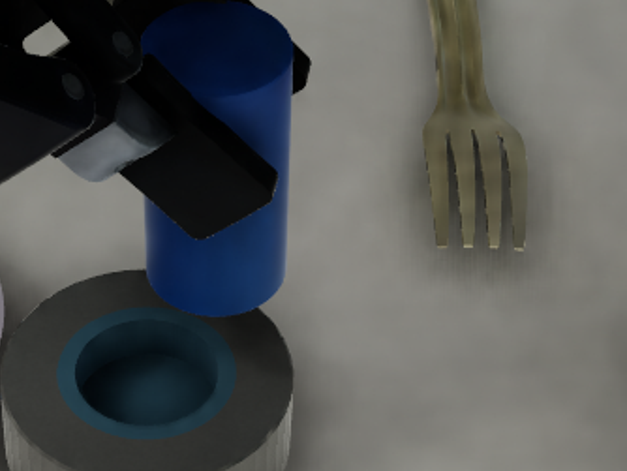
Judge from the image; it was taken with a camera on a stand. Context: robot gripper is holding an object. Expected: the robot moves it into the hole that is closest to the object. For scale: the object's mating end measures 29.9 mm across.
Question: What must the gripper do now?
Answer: Shift the object 14.6 mm to the left and 15.3 mm nearer to the camera. Then push it straight in.
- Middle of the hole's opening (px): (146, 371)
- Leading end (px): (215, 267)
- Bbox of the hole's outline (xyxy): [74, 319, 218, 425]
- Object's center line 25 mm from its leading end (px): (216, 179)
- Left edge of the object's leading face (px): (145, 267)
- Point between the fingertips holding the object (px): (257, 152)
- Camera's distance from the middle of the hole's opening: 45.4 cm
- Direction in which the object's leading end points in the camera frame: [0.02, 0.67, 0.74]
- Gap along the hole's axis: 16.0 mm
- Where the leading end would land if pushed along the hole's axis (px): (214, 319)
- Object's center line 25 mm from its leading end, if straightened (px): (218, 180)
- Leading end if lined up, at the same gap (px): (145, 319)
